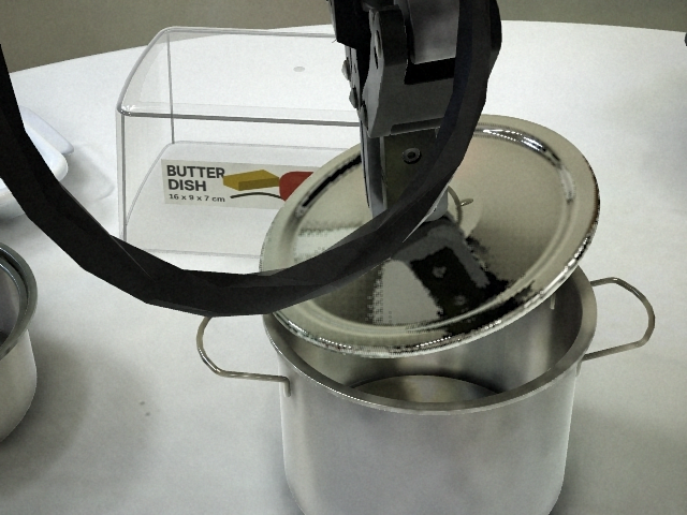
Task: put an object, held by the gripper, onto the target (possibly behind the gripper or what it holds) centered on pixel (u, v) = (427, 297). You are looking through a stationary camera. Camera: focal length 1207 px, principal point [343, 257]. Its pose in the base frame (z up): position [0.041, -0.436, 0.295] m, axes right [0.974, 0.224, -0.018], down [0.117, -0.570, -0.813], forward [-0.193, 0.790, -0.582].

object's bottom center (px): [424, 227]
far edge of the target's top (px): [430, 205]
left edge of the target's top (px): [260, 292]
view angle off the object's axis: 51°
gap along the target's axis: 17 mm
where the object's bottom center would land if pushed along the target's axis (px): [423, 275]
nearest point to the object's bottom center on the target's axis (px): [429, 248]
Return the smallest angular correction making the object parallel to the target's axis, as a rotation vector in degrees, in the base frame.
[-9, 15, 0]
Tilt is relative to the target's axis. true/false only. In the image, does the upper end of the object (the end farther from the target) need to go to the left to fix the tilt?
false
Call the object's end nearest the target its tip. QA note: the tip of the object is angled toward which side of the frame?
Right
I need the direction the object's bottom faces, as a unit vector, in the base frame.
[0.26, 0.16, -0.95]
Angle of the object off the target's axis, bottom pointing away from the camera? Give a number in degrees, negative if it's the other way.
7
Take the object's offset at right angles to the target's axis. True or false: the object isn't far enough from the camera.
False
